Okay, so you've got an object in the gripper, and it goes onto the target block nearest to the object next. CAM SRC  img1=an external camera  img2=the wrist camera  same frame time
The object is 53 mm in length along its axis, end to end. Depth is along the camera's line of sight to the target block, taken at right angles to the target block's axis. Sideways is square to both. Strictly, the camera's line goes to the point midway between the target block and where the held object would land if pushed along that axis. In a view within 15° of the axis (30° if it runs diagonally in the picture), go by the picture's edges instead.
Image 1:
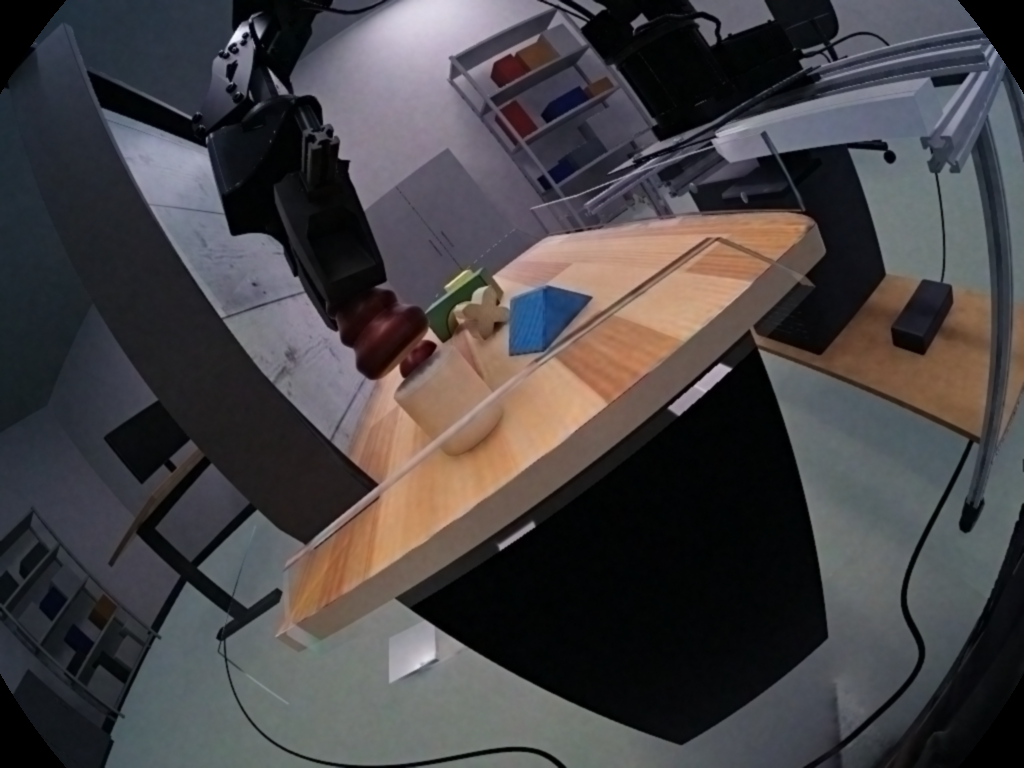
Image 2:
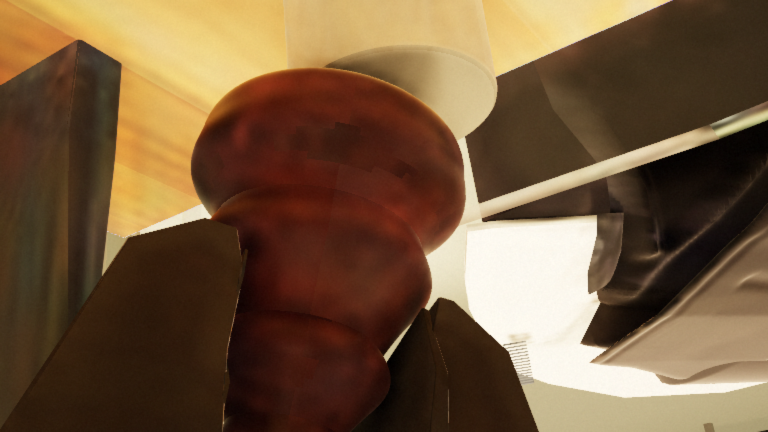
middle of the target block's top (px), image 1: (422, 370)
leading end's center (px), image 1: (404, 354)
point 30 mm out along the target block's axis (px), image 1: (367, 305)
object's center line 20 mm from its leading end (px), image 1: (367, 317)
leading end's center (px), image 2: (337, 138)
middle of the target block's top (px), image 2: (394, 110)
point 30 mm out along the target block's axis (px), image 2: (419, 318)
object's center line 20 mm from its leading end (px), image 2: (311, 277)
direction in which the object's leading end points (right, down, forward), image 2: [0.12, -0.85, 0.52]
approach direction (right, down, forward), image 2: [-0.10, -0.90, 0.43]
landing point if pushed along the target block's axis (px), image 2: (333, 89)
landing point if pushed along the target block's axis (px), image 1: (416, 368)

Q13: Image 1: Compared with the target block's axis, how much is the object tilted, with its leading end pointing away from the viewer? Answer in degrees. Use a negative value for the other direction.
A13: -13

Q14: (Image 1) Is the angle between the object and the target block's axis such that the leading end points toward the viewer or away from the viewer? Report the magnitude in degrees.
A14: toward, 13°

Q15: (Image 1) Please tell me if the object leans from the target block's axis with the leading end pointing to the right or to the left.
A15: right

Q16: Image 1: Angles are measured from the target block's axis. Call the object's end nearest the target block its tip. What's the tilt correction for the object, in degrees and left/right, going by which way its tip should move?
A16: 4° left

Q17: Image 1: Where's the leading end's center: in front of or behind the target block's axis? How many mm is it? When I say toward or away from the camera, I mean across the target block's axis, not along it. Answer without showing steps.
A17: behind, 10.2 mm

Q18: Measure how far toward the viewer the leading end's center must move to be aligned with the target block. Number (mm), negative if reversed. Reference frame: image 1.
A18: 10.2

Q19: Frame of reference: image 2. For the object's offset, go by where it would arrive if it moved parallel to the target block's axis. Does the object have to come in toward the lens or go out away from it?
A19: out

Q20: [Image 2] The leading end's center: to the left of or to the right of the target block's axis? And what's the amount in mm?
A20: left, 7.8 mm

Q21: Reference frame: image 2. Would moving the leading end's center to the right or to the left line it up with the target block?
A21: right
